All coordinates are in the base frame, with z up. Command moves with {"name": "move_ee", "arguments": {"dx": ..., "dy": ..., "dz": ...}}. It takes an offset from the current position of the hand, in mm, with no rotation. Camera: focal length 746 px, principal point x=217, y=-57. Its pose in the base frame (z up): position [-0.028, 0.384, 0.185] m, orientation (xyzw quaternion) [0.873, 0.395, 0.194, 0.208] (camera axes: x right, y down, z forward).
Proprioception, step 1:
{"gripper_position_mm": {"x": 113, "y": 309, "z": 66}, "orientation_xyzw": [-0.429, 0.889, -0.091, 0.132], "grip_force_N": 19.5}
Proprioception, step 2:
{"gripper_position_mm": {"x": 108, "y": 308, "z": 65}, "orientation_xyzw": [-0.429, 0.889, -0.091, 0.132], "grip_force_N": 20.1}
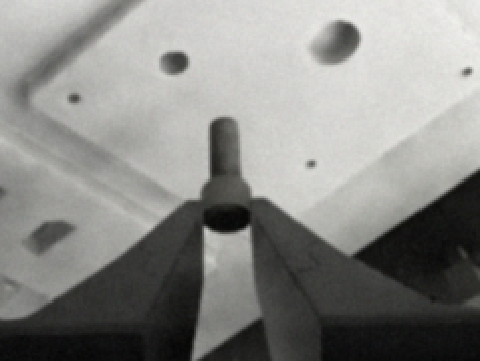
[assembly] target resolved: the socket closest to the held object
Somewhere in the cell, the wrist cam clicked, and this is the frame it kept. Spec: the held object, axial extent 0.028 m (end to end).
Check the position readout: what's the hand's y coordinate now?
308 mm
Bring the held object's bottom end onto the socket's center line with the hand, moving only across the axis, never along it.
{"name": "move_ee", "arguments": {"dx": -7, "dy": -8, "dz": 0}}
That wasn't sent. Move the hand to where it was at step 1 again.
{"name": "move_ee", "arguments": {"dx": 5, "dy": 1, "dz": 1}}
